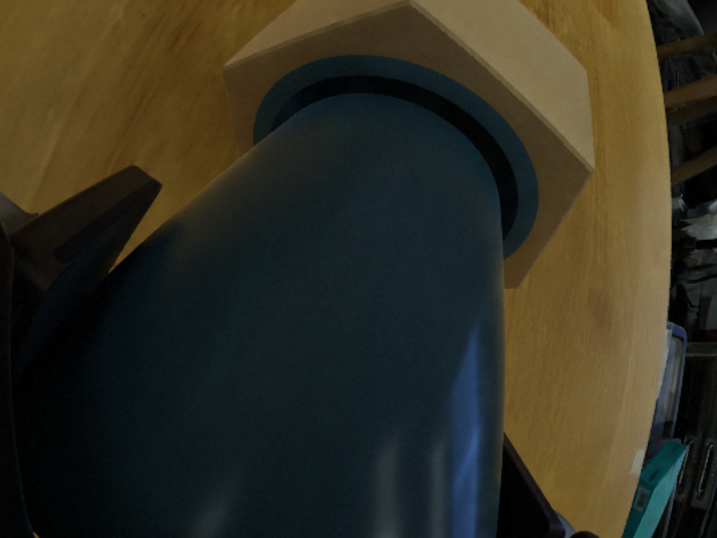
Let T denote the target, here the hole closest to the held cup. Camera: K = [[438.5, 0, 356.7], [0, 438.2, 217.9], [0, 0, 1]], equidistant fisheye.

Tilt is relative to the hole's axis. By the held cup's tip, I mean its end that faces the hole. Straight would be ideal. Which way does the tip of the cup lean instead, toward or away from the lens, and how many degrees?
Away from the lens, 6.0°

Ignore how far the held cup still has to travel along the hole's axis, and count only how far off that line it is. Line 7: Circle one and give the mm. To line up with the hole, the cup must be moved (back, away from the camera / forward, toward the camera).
Back, away from the camera, 3 mm
